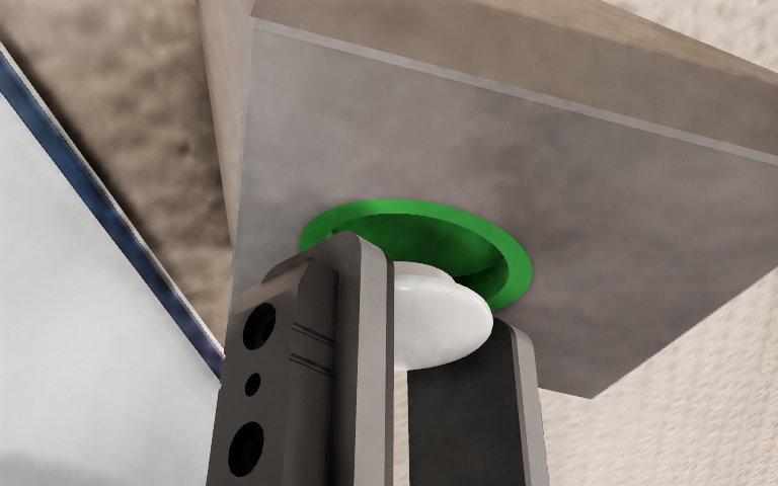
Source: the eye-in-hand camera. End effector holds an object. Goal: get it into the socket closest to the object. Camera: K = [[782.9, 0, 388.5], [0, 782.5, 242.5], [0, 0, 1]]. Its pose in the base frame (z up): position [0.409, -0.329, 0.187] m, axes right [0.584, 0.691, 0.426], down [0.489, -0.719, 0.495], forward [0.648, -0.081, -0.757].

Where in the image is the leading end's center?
[397, 292]
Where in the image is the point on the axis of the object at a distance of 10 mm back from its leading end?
[399, 348]
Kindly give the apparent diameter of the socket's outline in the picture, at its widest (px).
189 px
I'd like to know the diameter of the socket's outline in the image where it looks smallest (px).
92 px
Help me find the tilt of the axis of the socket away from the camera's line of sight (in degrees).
61°
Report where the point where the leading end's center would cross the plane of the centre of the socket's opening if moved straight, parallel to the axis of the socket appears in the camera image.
[401, 269]
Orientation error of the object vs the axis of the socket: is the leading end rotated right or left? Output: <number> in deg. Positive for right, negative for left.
-9
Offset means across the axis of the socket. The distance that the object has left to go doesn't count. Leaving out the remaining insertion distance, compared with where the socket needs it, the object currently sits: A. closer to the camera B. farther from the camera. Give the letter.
B
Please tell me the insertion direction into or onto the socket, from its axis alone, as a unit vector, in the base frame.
[0.00, 0.67, -0.74]
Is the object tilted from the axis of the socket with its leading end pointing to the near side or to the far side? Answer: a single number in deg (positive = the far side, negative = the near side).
3
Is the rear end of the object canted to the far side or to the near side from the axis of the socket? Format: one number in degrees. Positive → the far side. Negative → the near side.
-3
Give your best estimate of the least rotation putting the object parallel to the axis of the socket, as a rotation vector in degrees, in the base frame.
[9, -3, -2]
